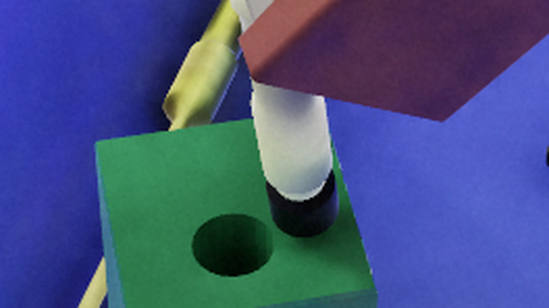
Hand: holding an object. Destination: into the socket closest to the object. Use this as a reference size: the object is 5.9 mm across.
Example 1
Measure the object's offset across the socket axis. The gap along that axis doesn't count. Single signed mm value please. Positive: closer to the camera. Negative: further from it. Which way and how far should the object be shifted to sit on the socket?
2.6

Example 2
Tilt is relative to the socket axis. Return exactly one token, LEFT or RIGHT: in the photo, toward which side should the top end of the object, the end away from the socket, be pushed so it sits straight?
RIGHT

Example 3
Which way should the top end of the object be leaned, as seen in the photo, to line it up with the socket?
Right

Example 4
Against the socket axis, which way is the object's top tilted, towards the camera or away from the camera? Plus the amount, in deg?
towards, 12°

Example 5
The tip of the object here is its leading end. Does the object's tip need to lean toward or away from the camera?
It needs to lean toward the camera.
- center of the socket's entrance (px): (233, 244)
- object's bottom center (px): (305, 211)
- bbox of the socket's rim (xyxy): [191, 213, 274, 276]
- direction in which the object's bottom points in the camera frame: [0.02, 0.59, 0.81]
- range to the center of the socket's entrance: 18.1 cm
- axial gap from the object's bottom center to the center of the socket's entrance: 1.1 mm
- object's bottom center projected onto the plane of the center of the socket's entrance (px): (305, 220)
